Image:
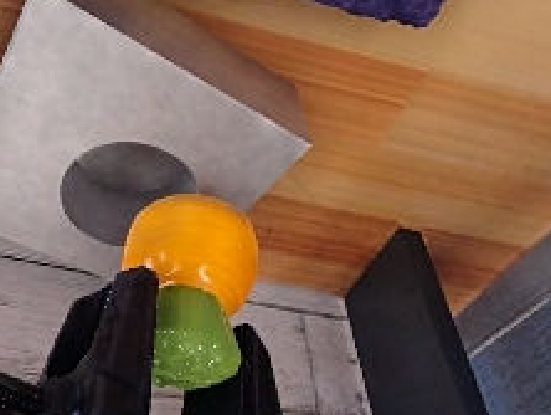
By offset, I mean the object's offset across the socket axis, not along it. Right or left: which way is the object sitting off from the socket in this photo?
right
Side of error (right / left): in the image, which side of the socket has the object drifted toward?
Right
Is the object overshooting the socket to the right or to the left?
right
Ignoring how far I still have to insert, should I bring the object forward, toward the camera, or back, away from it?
I should bring it forward.
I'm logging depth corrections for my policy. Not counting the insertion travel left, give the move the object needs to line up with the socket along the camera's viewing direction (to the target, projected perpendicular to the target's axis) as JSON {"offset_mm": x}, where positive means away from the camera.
{"offset_mm": -4}
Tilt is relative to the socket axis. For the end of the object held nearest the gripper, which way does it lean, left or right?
left
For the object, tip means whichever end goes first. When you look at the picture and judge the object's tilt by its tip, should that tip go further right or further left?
The tip should go further left.
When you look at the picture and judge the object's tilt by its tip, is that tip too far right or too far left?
The tip is too far right.
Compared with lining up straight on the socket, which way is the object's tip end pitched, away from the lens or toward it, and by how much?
Toward the lens, 5°
